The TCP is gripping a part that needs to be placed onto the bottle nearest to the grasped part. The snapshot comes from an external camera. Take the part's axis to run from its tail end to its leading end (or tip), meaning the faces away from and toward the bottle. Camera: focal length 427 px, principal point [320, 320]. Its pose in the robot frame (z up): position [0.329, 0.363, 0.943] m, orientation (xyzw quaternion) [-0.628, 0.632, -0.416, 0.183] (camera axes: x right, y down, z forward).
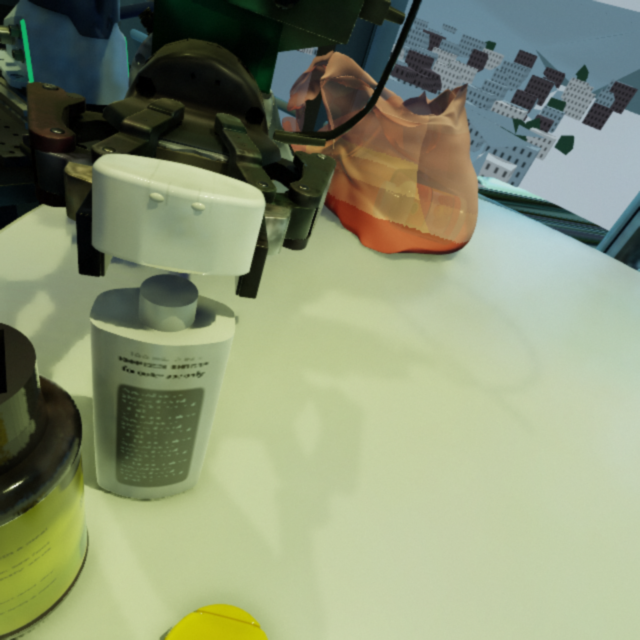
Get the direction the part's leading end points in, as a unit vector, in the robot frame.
[-0.15, 0.01, -0.99]
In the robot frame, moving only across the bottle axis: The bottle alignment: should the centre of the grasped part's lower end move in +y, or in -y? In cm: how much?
+y, 0.05 cm
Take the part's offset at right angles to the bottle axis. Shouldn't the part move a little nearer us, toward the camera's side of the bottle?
Yes
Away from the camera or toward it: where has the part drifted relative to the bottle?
Away from it
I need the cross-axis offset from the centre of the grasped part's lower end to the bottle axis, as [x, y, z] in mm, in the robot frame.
[-2.7, 0.5, 0.0]
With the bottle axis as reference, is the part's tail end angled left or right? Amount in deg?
Right, 1°
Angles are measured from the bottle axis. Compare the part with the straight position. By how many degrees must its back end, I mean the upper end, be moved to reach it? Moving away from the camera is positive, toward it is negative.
-8°
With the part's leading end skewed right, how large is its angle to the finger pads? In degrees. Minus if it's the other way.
-1
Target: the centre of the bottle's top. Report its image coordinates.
[169, 290]
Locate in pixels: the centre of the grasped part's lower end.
[176, 251]
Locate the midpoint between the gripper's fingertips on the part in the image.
[175, 264]
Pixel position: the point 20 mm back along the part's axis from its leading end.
[184, 187]
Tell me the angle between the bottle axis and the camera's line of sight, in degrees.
53°
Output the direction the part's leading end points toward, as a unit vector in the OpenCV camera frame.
[-0.27, 0.84, 0.47]
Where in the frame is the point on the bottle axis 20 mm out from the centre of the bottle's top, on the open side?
[175, 236]
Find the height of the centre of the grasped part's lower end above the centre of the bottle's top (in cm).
1.33 cm
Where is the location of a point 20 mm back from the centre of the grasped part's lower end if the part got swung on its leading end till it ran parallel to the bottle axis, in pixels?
[182, 191]
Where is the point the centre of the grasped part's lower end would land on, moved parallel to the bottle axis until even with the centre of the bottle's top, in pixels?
[172, 285]
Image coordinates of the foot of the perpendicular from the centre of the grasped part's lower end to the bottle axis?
[173, 255]
